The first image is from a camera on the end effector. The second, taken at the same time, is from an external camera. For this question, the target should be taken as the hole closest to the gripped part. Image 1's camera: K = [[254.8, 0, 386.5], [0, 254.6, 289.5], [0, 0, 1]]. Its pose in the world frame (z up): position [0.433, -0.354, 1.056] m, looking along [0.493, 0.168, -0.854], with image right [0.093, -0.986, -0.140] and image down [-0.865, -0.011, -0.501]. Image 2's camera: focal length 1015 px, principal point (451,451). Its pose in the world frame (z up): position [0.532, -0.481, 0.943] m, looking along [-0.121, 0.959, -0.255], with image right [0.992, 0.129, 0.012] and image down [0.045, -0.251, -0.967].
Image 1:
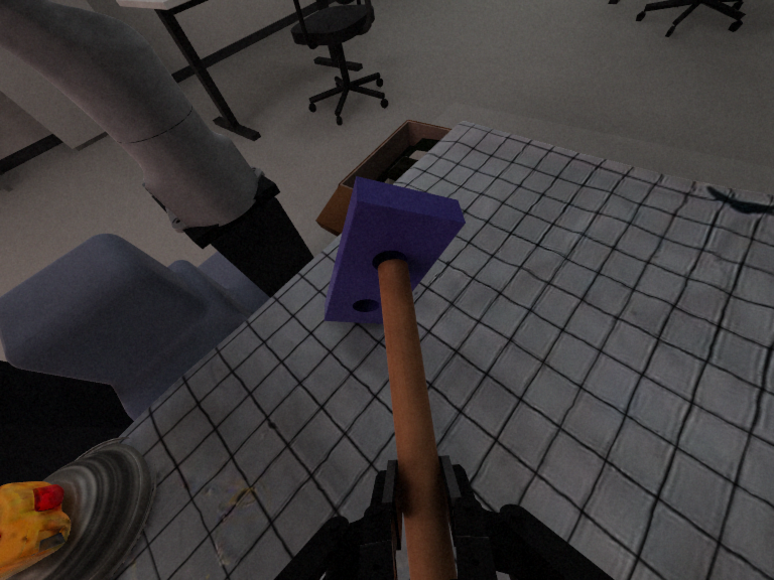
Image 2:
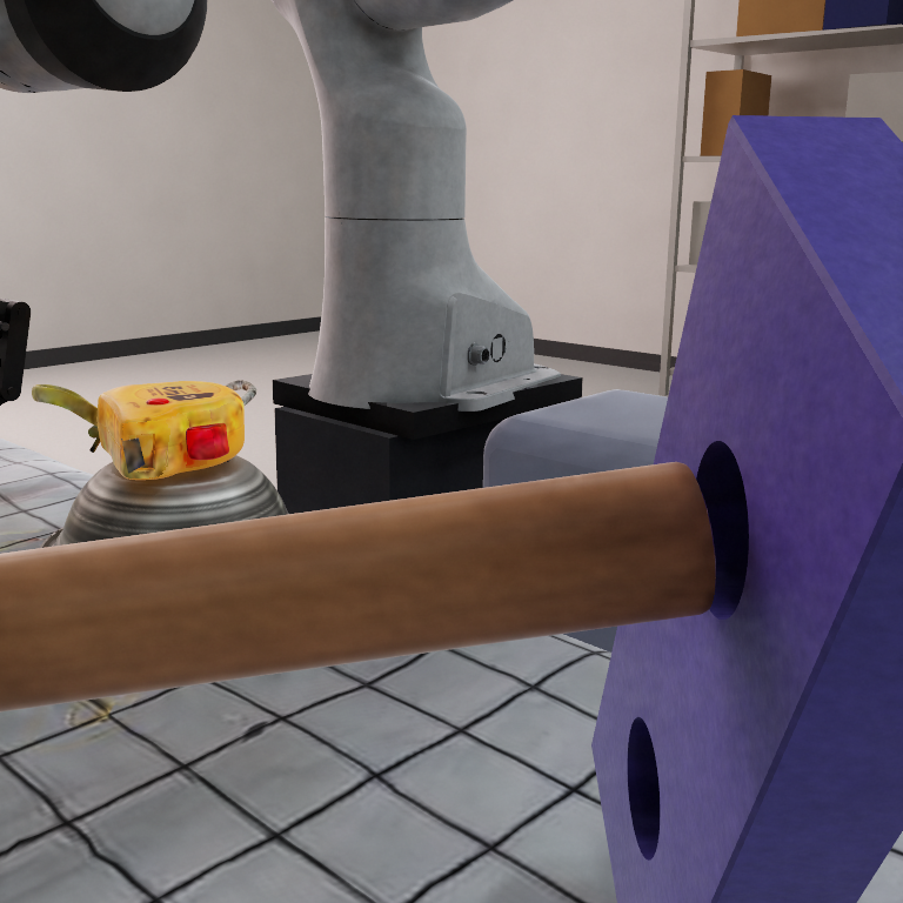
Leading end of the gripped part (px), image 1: (392,266)
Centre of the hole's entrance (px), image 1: (389,261)
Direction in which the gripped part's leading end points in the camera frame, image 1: [-0.11, -0.91, 0.39]
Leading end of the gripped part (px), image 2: (694,536)
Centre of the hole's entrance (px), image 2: (718,529)
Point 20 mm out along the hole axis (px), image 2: (595,530)
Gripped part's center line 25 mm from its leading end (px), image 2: (540,557)
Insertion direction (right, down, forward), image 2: [1.00, 0.00, 0.05]
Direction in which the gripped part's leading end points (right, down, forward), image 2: [0.99, -0.13, 0.02]
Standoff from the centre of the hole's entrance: 4.3 mm
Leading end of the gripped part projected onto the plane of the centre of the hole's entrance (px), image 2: (721,536)
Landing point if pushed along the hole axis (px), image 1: (392,261)
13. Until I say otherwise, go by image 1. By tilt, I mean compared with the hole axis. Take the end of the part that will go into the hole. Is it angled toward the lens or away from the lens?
Toward the lens
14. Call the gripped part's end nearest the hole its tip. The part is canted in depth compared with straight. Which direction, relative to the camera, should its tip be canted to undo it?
Away from the camera
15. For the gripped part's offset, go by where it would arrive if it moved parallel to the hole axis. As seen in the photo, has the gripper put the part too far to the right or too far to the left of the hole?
It has put it too far to the right.
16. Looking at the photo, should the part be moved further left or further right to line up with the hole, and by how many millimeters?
Further left, 2.0 mm
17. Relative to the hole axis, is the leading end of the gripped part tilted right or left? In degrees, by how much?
Left, 1 deg
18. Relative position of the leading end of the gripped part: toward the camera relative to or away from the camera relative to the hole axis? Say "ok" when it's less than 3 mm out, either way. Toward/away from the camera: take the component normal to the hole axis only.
ok
